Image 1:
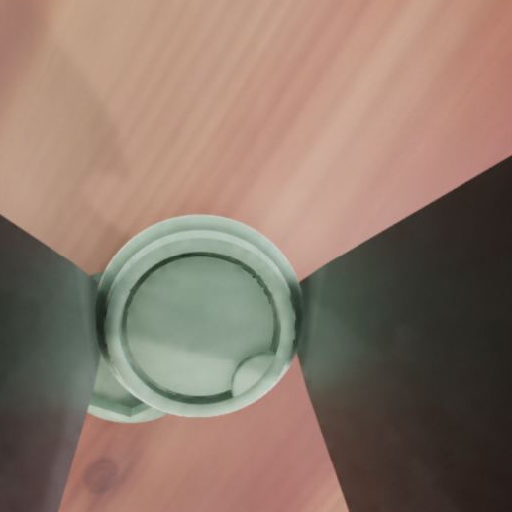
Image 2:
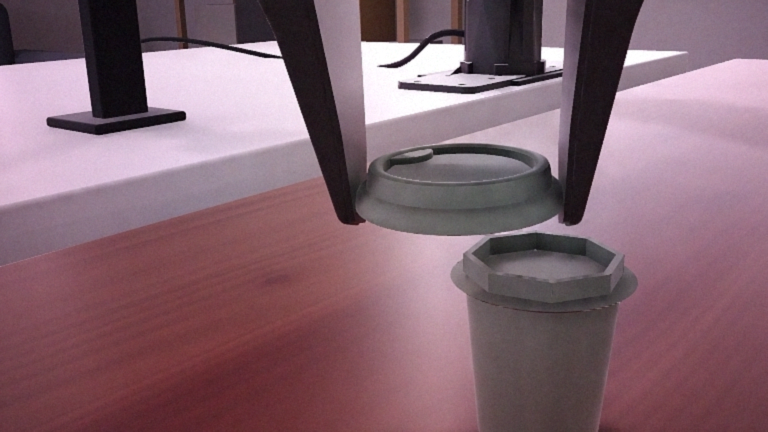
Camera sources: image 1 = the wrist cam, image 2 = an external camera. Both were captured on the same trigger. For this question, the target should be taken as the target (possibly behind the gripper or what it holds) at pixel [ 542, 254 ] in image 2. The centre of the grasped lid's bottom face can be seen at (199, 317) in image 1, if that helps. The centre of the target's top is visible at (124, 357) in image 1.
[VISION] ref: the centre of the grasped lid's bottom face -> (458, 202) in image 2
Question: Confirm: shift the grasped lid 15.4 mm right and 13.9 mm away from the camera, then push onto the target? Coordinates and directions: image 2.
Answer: Yes. It's already straight, so go ahead.
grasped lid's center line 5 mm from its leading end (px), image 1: (200, 327)
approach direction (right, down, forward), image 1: [-0.01, -0.28, 0.96]
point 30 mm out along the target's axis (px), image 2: (548, 98)
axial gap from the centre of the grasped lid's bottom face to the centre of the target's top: 13.9 mm
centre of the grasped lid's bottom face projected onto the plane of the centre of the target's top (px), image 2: (458, 277)
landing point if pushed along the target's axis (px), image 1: (199, 294)
